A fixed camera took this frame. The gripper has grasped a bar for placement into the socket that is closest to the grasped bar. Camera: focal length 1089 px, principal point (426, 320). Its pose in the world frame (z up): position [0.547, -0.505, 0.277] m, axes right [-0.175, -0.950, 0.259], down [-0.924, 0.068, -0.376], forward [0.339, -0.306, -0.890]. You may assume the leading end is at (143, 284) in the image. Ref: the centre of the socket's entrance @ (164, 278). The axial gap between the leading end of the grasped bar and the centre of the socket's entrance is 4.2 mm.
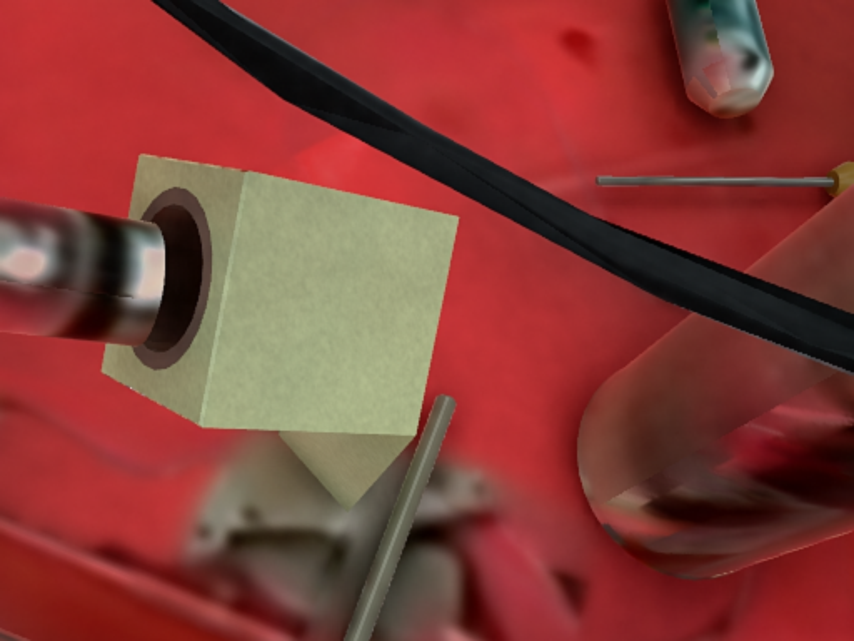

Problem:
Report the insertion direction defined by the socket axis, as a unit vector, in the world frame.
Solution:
[0.00, -0.91, -0.42]
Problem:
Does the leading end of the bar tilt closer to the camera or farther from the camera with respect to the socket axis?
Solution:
Closer
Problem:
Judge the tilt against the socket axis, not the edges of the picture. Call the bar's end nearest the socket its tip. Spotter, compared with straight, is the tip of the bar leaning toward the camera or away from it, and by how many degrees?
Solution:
Toward the camera, 9.2°
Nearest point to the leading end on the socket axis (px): (144, 275)
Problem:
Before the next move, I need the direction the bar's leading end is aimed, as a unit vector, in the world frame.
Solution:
[-0.08, -0.95, -0.29]
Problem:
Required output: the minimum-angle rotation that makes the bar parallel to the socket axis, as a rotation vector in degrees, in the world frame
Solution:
[8, -2, 4]
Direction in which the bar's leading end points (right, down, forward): [0.84, 0.12, 0.53]
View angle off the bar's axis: 73.0°
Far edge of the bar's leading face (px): (125, 281)
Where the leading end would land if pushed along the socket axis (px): (164, 287)
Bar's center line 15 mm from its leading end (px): (60, 272)
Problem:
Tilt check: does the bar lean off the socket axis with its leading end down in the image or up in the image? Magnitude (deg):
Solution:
0.6° down
